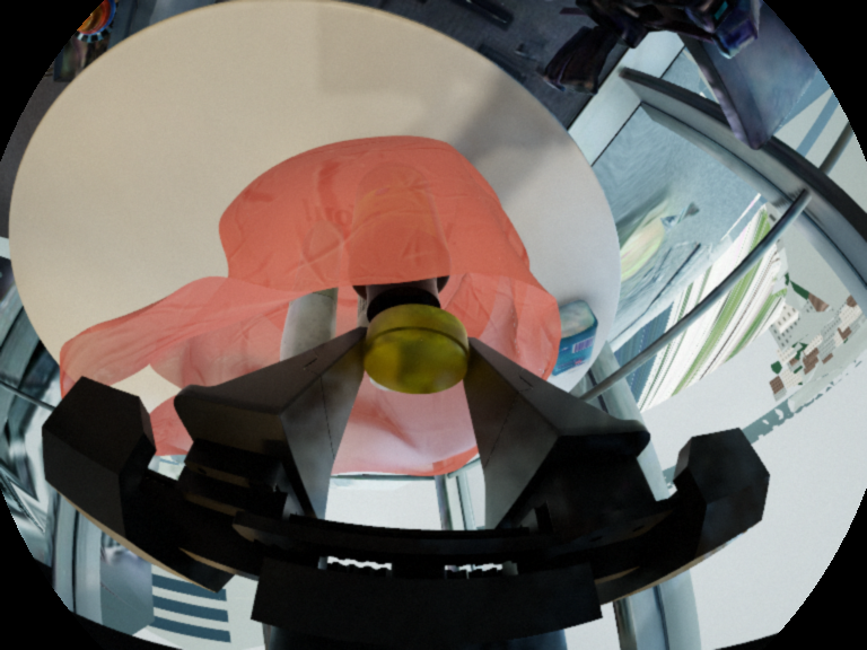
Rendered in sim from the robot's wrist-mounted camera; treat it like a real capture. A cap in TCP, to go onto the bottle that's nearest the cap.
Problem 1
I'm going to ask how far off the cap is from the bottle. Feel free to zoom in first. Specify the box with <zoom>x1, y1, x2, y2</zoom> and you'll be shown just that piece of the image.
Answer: <zoom>350, 250, 500, 400</zoom>
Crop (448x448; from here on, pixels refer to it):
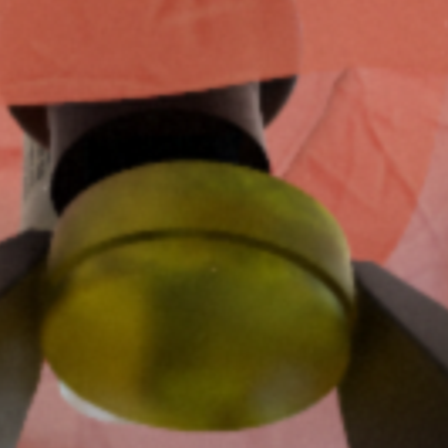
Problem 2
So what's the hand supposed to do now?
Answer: Swing the cap's tail end 9° right, pivoting on its leading end. Move the cap 4.0 mm left. Then push it straight on.
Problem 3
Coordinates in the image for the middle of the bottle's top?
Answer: [161, 189]
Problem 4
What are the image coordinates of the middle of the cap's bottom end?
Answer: [200, 265]
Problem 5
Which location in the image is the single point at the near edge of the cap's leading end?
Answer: [190, 160]
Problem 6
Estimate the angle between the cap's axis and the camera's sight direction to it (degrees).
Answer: 52
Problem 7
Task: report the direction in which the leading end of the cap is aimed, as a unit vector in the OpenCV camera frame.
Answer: [0.02, -0.76, 0.65]
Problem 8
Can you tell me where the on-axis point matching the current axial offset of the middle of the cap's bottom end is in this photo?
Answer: [169, 266]
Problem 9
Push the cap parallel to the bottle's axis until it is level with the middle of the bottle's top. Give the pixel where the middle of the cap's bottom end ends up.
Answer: [189, 189]
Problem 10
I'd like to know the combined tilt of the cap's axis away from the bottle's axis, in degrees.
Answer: 9
